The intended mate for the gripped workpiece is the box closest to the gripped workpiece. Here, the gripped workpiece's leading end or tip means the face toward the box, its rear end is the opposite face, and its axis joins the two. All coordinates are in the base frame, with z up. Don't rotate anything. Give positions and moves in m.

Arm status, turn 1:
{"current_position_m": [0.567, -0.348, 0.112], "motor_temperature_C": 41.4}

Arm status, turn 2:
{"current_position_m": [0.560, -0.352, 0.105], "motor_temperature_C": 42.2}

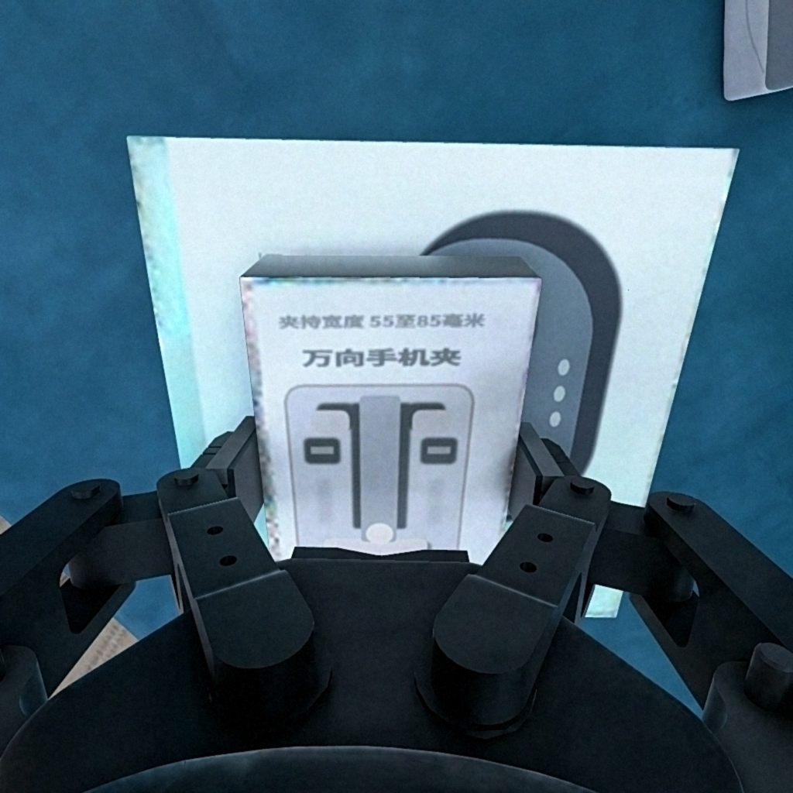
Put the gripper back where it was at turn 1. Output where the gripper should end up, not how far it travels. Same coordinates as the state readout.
[0.567, -0.348, 0.112]
